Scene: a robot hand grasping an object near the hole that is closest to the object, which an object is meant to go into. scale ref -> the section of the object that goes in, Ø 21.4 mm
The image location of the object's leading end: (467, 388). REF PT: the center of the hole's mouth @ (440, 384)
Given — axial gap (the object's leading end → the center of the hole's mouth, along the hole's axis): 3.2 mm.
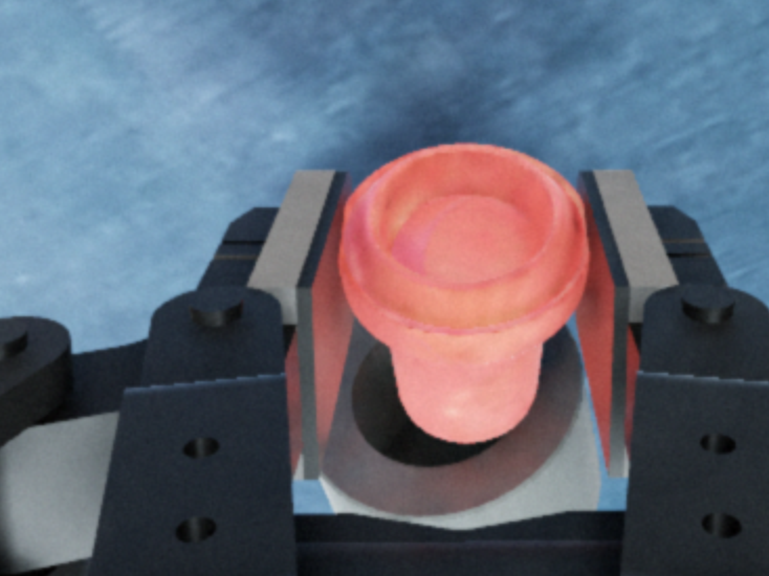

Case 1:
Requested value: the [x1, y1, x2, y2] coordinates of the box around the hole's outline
[351, 311, 529, 466]
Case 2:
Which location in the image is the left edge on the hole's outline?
(352, 413)
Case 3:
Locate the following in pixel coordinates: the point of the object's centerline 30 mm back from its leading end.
(464, 243)
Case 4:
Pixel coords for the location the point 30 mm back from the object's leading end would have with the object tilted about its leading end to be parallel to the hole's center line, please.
(427, 246)
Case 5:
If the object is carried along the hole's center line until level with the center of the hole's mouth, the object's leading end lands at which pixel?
(471, 402)
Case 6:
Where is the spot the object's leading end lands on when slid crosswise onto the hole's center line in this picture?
(436, 371)
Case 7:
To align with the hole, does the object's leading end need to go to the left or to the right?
Left
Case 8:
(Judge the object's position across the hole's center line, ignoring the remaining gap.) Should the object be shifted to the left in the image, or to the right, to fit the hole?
It should be shifted to the left.
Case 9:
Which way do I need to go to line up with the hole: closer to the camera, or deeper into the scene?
Deeper into the scene.
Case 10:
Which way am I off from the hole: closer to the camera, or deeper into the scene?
Closer to the camera.
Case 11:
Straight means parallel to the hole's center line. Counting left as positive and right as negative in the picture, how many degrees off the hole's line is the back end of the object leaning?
-8.4°
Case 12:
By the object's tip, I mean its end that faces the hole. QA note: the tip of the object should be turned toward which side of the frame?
Right
